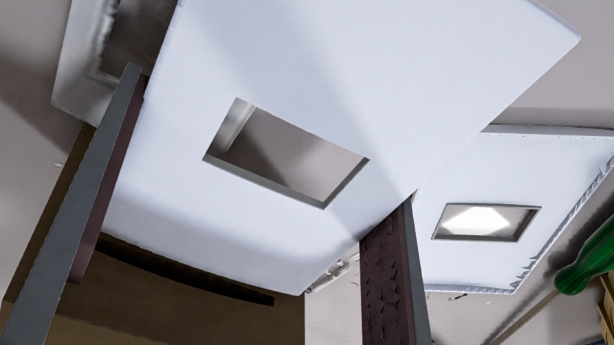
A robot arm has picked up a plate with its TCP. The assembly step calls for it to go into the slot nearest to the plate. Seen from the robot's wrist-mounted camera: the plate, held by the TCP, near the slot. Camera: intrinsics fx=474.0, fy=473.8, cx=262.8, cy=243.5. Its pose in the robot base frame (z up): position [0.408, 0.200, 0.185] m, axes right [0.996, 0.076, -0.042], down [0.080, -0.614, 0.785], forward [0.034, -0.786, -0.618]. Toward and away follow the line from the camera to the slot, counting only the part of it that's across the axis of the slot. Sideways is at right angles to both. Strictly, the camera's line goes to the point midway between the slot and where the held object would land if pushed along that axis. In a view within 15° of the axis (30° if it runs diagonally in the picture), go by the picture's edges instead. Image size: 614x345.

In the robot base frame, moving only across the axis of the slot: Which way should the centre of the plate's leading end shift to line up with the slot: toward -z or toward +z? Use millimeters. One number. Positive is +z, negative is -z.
-2.9
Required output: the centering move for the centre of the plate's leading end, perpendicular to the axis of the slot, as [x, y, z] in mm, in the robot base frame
[-2.6, 1.2, -2.9]
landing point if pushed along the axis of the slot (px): (189, 283)
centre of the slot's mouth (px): (183, 275)
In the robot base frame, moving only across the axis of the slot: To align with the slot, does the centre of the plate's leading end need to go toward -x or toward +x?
-x
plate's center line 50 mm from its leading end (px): (268, 176)
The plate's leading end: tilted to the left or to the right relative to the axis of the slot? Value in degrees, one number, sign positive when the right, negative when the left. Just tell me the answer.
1
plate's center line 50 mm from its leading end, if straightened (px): (271, 179)
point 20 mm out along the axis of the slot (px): (203, 248)
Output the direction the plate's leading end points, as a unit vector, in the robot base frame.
[-0.39, -0.92, 0.01]
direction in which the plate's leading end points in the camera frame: [-0.46, 0.54, 0.71]
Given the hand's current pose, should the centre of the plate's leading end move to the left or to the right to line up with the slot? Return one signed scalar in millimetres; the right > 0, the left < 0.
-3.8
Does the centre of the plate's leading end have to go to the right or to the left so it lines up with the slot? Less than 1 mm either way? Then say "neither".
left
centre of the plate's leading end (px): (204, 264)
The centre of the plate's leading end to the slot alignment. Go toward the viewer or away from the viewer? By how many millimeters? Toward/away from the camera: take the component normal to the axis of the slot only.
away, 1.6 mm
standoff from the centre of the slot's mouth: 14.9 mm
